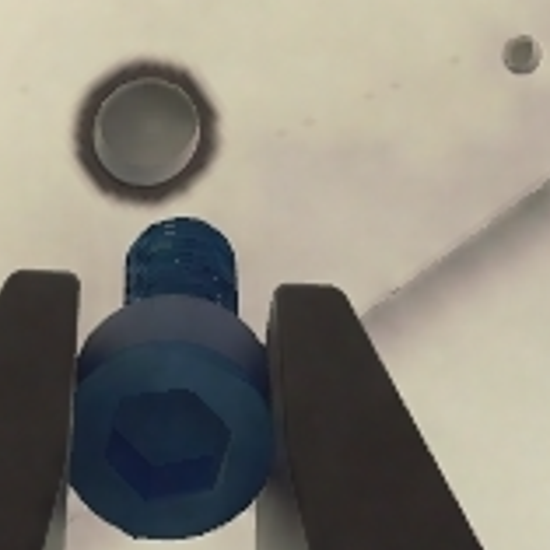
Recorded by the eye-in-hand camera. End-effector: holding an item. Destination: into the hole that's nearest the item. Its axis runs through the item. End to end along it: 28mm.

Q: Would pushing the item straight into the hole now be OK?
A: Not yet. Swing the item's back end 8 deg up in the image, pivoting on its leading end. Shift the item 3.0 mm left and 4.5 mm up in the image. Then slide it straight in.
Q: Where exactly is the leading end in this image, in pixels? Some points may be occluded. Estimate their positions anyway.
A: [181, 266]
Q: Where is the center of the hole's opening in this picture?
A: [146, 133]
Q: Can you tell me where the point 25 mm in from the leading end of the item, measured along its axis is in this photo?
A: [171, 421]
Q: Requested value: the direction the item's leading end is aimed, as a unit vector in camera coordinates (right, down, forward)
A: [-0.07, -0.32, 0.94]
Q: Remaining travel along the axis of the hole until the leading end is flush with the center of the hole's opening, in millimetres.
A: Unclear from nearly end-on: about 24 to 42 mm. A look from the side would help.
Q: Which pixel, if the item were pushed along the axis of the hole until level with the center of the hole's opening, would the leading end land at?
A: [182, 185]
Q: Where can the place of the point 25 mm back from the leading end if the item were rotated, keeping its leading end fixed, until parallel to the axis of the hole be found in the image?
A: [179, 364]
